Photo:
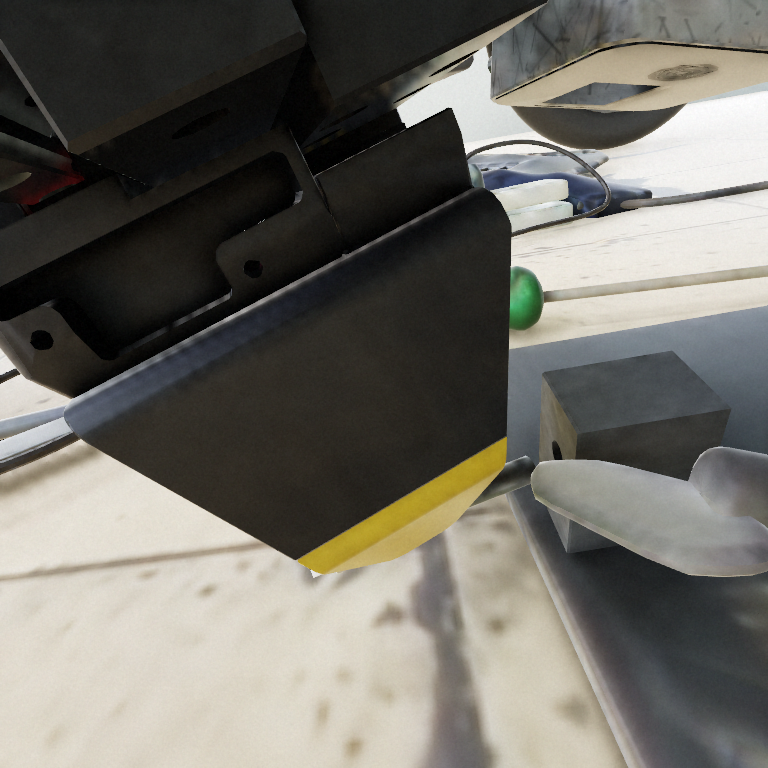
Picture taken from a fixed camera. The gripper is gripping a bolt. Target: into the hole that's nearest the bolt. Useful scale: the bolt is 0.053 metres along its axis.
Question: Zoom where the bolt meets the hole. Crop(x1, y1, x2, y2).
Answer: crop(450, 400, 570, 520)
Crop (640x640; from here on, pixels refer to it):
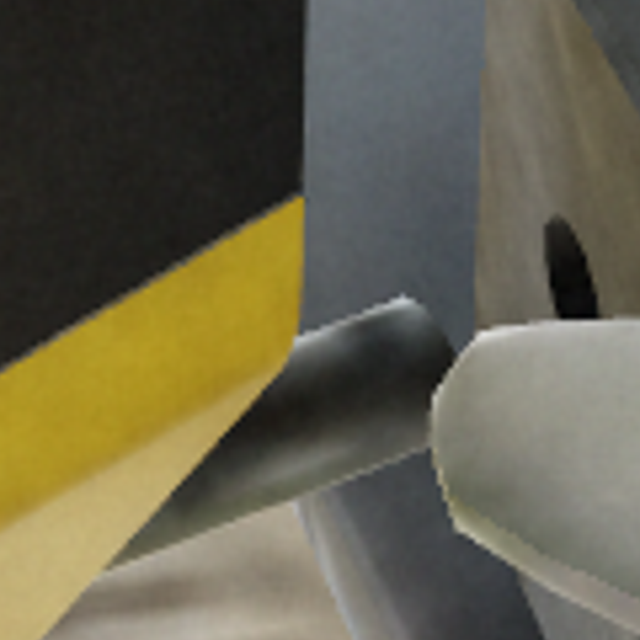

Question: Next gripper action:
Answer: Swing the bolt's back end 11.0° up in the image and 9.1° away from the camera, pivoting on its leading end. Move the bolt 2 mm up in the image and 2 mm toward the camera. Then push it straight in.

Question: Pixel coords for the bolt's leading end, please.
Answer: [432, 365]

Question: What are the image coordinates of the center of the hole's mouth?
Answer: [572, 293]

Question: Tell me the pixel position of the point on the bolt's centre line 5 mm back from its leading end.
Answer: [327, 406]

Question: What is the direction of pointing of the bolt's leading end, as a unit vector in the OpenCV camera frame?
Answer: [0.93, -0.32, 0.17]

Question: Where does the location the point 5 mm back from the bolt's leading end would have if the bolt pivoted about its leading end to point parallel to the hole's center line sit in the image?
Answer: [315, 384]

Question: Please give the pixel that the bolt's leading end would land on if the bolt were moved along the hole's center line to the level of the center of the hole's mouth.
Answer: [572, 342]
